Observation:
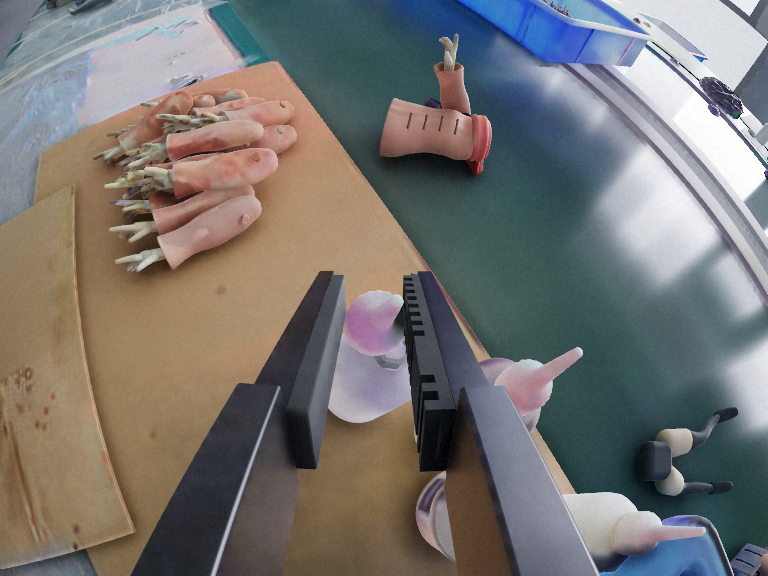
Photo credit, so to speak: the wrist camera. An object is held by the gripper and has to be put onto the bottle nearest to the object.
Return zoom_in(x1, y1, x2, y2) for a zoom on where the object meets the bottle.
zoom_in(290, 220, 480, 410)
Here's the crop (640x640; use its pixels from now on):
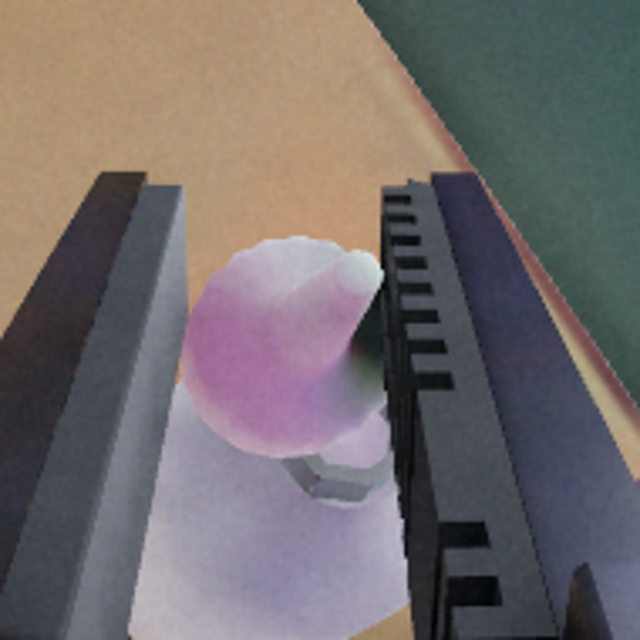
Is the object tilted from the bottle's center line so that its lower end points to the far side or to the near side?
far side
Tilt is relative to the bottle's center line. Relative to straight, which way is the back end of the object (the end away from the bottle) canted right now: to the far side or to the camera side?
Camera side
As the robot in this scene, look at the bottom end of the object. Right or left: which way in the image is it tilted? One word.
left
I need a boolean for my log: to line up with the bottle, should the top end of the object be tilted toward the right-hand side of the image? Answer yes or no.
no
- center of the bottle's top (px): (351, 417)
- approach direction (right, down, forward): [-0.13, 0.46, 0.88]
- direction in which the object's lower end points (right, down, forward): [-0.14, 0.24, 0.96]
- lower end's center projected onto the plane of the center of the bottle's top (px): (268, 394)
